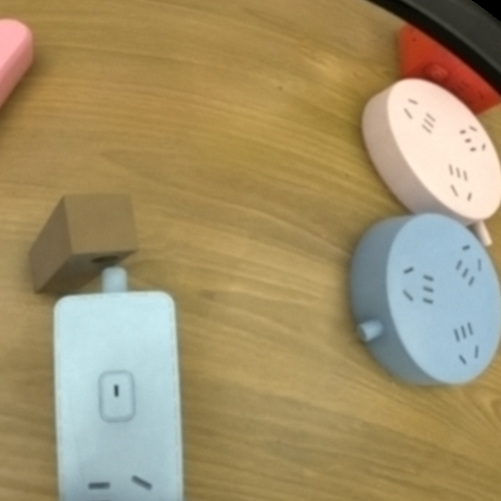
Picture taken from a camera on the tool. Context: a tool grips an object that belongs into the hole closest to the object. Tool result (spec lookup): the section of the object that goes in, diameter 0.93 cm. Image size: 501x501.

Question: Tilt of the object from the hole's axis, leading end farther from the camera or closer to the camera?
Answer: Farther

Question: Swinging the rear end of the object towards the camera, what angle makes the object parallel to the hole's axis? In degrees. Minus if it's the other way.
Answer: -14

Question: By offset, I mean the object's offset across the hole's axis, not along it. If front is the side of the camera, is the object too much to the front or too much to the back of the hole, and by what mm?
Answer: Too much to the back, 9 mm.

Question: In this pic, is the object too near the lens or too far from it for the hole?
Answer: Too far

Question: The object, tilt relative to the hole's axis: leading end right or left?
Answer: Right

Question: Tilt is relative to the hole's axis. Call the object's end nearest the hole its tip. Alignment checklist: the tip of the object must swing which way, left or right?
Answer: left

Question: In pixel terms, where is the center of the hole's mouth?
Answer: [104, 259]

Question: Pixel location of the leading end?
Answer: [113, 271]

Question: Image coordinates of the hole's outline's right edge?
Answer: [118, 257]

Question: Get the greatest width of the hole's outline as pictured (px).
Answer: 29 px

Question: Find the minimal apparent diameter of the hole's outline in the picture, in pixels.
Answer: 6 px

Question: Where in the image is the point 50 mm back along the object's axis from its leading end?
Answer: [118, 395]

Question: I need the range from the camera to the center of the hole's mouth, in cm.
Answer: 15.9 cm

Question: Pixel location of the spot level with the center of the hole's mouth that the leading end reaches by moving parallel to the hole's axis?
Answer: [112, 262]

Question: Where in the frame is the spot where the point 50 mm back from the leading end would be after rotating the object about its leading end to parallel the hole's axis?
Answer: [132, 394]

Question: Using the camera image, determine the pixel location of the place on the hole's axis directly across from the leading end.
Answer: [106, 268]
